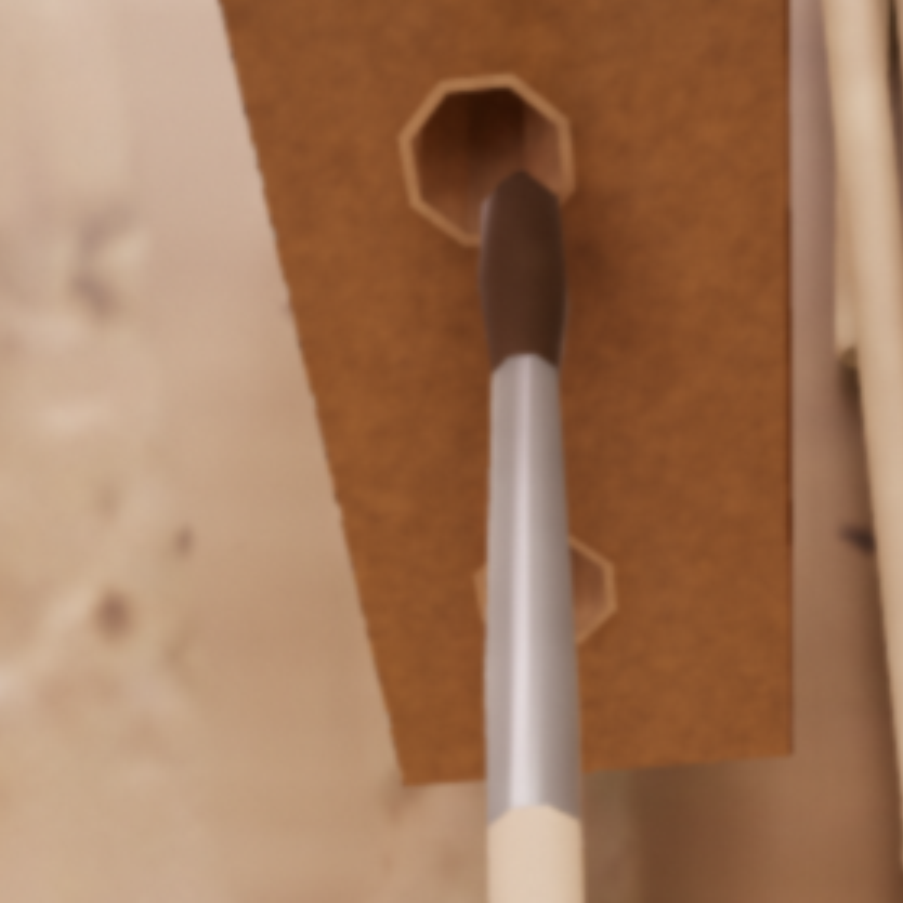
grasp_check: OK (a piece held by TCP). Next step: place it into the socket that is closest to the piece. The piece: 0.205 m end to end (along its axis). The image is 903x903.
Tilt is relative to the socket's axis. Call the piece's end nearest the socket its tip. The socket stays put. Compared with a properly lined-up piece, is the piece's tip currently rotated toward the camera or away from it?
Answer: The tip is rotated 5° toward the camera.
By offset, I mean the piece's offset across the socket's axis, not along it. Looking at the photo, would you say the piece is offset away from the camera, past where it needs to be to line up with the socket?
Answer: No
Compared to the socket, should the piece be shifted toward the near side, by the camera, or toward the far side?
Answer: Toward the far side, 0.6 mm.
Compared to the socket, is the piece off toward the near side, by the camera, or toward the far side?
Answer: Toward the near side, 0.6 mm.
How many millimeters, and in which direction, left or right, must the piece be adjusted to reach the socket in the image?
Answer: 2.3 mm, left
